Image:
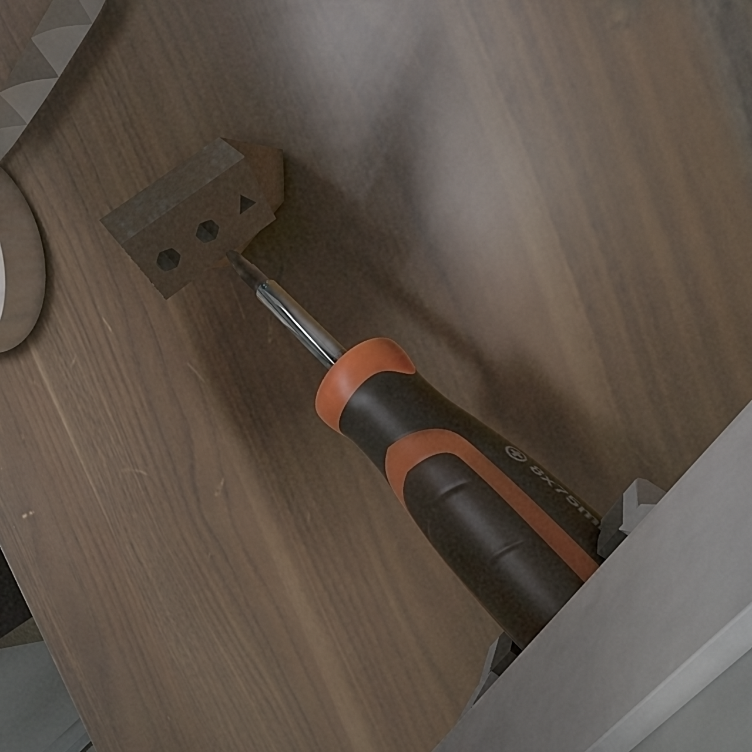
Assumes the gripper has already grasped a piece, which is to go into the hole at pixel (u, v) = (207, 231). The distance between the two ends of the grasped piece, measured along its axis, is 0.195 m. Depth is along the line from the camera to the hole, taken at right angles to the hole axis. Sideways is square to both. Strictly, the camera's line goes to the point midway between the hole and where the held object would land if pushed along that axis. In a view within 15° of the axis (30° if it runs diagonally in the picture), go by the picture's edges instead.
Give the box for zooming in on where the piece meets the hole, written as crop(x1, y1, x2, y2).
crop(180, 190, 300, 310)
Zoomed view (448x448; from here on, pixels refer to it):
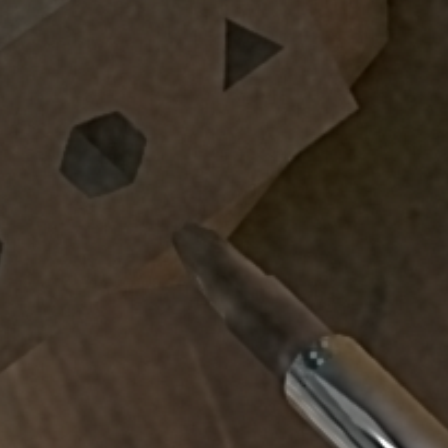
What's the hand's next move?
Tilt the piece's rear end 6° towards the camera, pivoting on its leading end. Shift the piece 6.7 mm towards the camera. Then push it straight in.
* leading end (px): (181, 234)
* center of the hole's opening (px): (103, 155)
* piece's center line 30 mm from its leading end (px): (355, 405)
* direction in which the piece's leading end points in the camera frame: [-0.64, -0.61, 0.46]
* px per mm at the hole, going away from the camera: 8.9
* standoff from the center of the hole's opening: 8.1 mm
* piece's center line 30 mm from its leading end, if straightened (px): (339, 385)
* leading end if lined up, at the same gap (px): (142, 192)
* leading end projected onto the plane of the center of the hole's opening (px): (143, 197)
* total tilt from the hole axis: 7°
